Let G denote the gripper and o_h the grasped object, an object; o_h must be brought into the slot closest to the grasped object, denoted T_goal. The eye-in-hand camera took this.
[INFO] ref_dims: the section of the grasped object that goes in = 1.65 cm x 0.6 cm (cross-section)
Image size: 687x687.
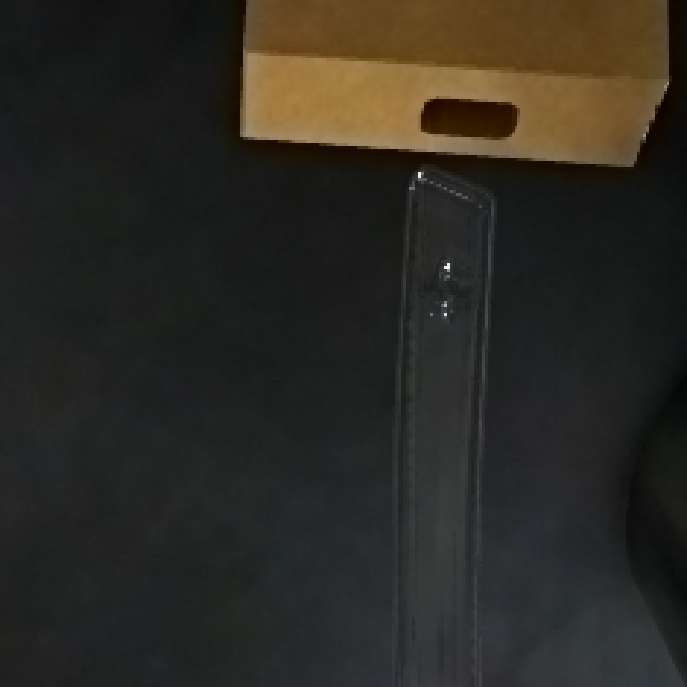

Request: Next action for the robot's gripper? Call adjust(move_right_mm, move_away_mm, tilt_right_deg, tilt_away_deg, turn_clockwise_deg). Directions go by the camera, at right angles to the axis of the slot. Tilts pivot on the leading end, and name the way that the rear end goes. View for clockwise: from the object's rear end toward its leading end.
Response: adjust(2.5, -0.2, 1, -5, -22)

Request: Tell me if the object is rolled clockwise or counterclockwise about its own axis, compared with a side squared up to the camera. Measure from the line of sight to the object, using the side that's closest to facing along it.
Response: Clockwise

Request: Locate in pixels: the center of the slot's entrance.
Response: (469, 119)

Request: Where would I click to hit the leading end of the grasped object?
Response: (453, 183)

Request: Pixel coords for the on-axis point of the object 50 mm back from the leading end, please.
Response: (441, 456)

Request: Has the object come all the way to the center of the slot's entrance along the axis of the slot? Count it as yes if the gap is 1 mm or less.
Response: No

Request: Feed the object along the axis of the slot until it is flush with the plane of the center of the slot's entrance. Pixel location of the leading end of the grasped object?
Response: (454, 122)

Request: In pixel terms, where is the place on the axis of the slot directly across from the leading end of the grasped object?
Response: (468, 180)
